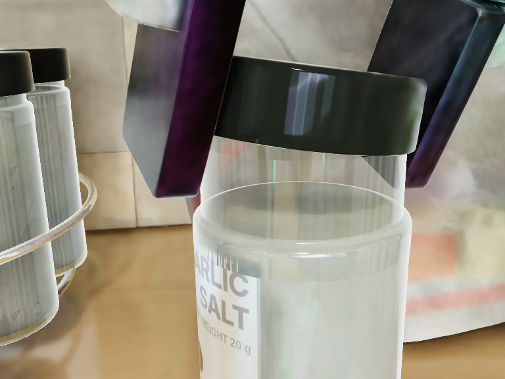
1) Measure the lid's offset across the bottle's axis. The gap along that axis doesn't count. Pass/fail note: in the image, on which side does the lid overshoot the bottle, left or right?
Left

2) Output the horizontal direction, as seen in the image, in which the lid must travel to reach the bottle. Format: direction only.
right

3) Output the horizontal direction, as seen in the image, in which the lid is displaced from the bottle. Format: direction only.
left

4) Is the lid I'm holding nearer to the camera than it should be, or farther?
It's nearer than it should be.

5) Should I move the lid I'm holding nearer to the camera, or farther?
I should move it farther.

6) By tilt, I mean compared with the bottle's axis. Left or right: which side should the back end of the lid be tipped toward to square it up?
Left

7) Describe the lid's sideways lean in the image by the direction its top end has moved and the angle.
Right, 8°

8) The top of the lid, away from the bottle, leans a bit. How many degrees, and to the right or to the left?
8° to the right

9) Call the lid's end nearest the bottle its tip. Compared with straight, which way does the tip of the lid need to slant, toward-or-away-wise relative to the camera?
Away from the camera

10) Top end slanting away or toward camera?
away

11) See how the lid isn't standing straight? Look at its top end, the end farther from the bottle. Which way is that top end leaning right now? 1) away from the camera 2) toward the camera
1
